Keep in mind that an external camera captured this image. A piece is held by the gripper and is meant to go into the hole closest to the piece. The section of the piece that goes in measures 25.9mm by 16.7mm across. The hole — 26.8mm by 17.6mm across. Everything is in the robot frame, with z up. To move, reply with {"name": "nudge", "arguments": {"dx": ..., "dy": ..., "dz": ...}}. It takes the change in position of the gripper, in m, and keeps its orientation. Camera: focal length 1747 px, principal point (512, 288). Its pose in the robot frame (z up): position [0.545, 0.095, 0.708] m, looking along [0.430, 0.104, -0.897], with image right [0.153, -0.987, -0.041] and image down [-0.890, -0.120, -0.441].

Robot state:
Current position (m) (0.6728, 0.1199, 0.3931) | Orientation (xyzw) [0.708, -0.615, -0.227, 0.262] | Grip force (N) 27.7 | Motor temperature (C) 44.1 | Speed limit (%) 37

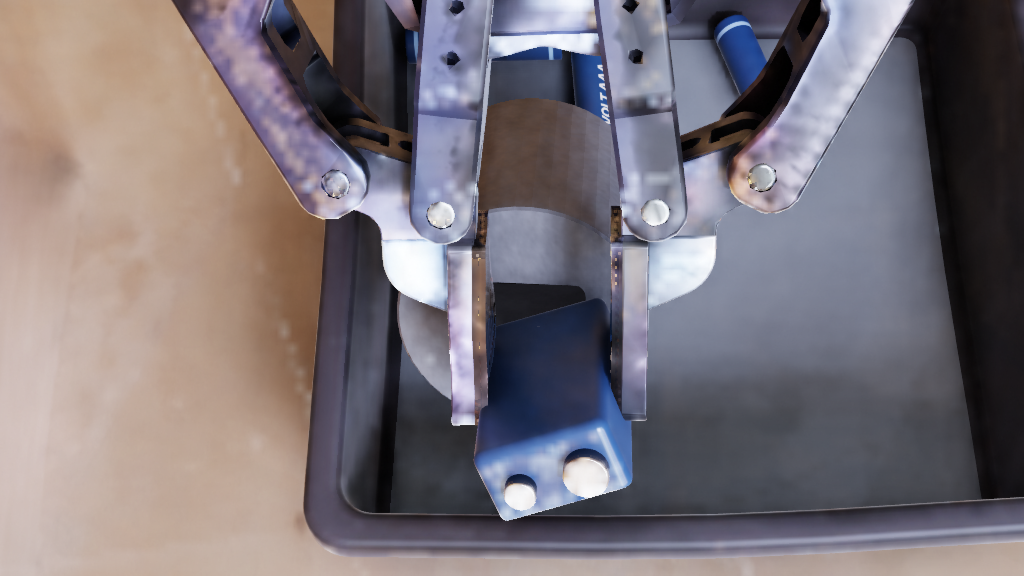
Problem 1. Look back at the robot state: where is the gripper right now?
(0.6728, 0.1199, 0.3931)

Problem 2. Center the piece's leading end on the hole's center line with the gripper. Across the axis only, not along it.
{"name": "nudge", "arguments": {"dx": 0.0002, "dy": 0.0080, "dz": 0.0017}}
